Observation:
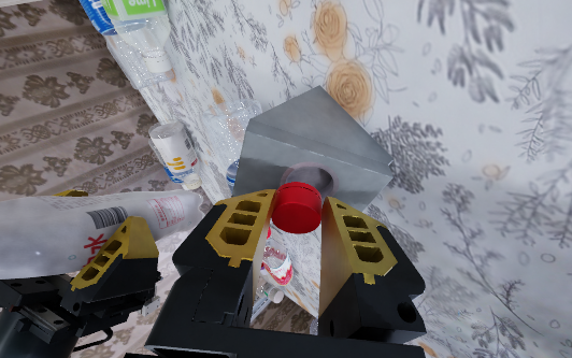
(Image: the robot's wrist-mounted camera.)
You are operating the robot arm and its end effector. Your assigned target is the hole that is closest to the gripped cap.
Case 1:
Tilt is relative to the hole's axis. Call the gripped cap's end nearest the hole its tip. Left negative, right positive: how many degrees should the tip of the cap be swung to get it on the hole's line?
-3°
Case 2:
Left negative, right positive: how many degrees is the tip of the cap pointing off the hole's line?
3°
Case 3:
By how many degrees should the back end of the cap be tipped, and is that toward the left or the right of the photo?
3°, toward the right.
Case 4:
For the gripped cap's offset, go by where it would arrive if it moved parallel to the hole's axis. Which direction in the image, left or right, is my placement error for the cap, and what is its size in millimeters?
Left, 7 mm
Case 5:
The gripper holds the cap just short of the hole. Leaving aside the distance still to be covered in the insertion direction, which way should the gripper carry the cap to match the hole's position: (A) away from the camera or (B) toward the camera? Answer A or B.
A
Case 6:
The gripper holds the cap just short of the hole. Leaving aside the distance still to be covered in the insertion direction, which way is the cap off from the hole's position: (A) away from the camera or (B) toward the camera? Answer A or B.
B
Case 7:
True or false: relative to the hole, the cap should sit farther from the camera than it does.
True
